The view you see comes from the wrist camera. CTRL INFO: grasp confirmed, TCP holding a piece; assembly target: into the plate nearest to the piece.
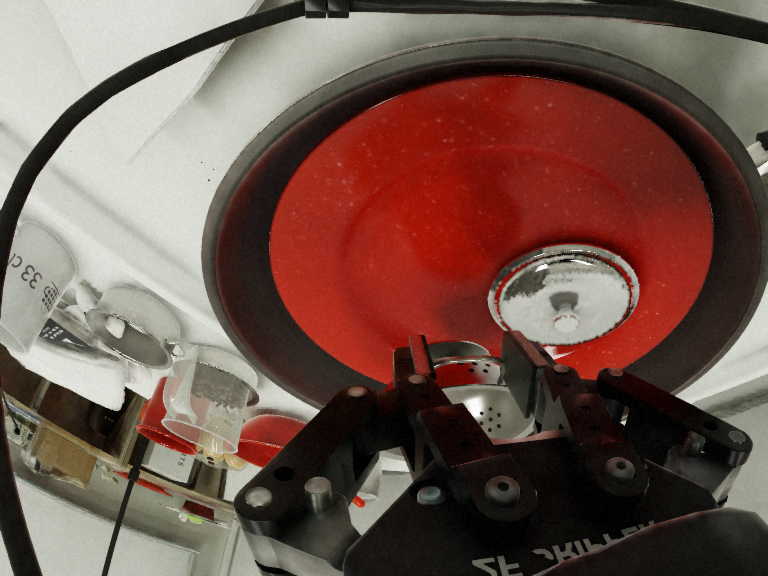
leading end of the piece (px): (444, 368)
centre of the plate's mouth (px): (496, 303)
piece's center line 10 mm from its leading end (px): (446, 383)
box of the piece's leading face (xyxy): [396, 340, 491, 391]
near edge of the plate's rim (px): (501, 82)
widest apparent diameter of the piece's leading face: 96 px
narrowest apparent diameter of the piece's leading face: 50 px
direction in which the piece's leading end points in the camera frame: [-0.02, -0.72, 0.69]
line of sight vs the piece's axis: 59 degrees
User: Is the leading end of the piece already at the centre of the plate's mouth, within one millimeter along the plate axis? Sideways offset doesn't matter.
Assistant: no
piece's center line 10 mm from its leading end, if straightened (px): (443, 383)
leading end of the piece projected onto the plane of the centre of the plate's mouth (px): (446, 330)
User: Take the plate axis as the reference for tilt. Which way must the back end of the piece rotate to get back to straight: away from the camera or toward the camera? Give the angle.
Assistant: Away from the camera, 2°
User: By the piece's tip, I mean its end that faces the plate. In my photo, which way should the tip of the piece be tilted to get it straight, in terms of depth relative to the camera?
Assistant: Toward the camera
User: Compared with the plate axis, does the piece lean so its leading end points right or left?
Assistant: left
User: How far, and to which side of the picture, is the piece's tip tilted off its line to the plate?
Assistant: 9° to the left
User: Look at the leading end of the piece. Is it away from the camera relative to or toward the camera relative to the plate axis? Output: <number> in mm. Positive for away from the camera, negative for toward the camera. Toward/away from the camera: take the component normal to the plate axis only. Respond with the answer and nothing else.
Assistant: 27
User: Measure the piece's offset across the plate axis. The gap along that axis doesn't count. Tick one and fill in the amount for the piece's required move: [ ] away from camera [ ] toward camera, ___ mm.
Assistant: Toward camera, 27 mm
